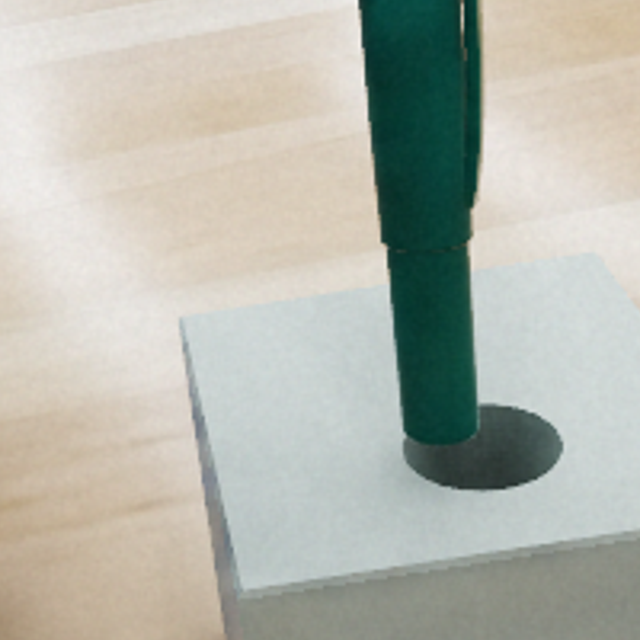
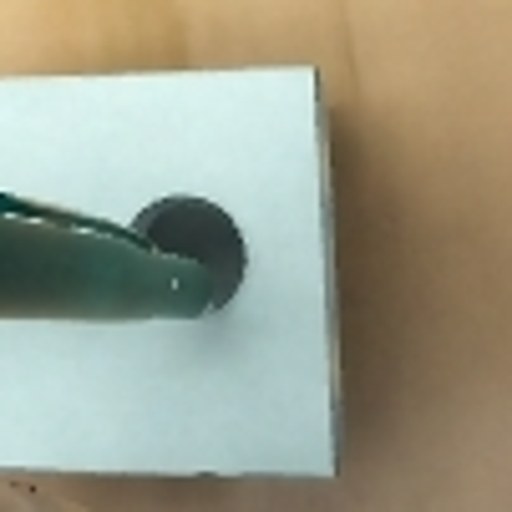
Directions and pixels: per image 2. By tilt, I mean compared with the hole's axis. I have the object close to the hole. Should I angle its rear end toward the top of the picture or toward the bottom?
Bottom
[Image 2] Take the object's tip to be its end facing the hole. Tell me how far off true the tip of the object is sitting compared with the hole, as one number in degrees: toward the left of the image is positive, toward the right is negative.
-9°
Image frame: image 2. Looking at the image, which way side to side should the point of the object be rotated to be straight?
Left
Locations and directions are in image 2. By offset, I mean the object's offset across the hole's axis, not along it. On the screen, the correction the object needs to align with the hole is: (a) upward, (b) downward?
(a) upward
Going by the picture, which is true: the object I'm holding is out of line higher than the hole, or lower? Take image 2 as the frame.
lower
